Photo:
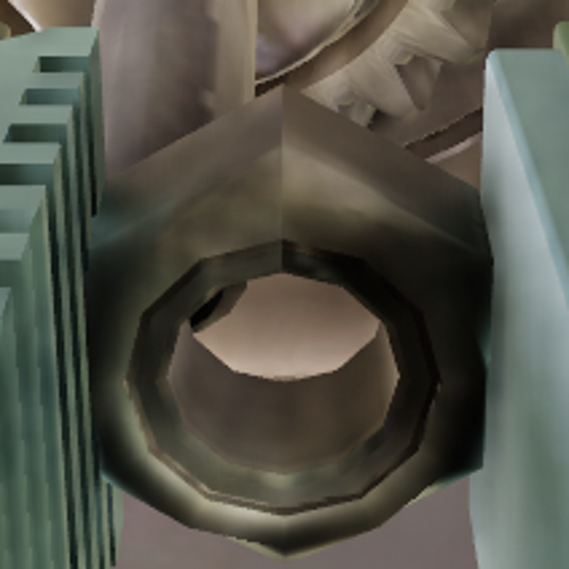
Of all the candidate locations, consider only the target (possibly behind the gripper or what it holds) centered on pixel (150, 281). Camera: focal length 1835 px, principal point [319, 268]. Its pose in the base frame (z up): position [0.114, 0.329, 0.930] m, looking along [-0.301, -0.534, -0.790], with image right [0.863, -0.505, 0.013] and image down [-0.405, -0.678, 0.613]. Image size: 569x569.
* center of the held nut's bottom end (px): [284, 289]
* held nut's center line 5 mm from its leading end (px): [283, 343]
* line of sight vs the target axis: 38 deg
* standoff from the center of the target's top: 3 mm
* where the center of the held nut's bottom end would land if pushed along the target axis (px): [284, 249]
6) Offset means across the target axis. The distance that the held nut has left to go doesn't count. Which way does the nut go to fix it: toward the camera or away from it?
Away from the camera, 2 mm.
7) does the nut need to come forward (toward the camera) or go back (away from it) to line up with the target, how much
back, 2 mm
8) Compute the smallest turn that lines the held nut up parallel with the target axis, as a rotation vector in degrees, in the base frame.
[10, -6, 0]
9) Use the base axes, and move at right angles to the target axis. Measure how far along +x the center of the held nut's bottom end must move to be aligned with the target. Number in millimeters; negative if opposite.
-6
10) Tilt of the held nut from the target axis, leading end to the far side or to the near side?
far side
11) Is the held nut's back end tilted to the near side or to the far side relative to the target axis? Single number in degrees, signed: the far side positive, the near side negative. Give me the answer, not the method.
-12
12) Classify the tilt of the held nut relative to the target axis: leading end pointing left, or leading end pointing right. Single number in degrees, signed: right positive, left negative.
1
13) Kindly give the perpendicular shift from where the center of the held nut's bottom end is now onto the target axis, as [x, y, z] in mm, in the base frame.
[-6.3, 1.6, 0.0]
